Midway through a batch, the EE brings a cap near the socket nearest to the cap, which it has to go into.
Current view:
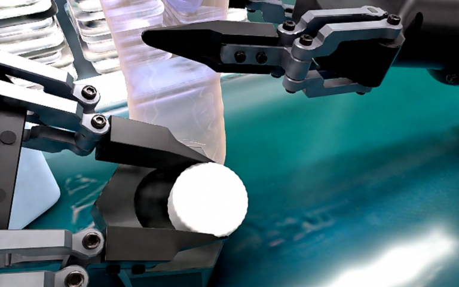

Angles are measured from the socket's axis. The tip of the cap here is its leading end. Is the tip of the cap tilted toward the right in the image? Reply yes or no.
yes
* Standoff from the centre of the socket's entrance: 8.4 mm
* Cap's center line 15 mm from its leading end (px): (211, 197)
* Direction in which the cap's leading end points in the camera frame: [-0.29, 0.44, 0.85]
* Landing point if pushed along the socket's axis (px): (198, 211)
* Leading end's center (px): (204, 206)

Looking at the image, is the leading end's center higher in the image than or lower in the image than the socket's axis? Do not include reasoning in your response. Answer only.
Lower

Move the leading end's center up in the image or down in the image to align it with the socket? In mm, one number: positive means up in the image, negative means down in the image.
2.5
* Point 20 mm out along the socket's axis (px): (185, 190)
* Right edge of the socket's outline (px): (208, 208)
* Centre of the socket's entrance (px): (172, 203)
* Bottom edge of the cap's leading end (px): (203, 244)

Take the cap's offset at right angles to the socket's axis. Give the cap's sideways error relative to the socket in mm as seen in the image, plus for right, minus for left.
+13.9 mm

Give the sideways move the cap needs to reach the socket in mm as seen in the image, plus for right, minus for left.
-13.9 mm
